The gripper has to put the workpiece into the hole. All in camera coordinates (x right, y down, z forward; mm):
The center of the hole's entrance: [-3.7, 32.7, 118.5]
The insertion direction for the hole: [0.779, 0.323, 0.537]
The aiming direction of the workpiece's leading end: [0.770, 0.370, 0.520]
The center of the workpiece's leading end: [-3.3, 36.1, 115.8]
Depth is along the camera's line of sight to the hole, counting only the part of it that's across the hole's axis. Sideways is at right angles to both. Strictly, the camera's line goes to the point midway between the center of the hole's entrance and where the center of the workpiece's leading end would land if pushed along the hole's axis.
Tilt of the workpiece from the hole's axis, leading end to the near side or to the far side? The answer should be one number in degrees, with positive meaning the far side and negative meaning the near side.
0

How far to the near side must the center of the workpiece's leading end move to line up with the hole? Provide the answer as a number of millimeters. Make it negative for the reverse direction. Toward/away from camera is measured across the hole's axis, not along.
-2.0

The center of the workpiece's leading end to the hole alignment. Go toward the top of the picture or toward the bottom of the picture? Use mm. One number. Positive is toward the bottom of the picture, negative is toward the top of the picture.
-3.9

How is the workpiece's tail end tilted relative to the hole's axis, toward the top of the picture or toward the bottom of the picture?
Up
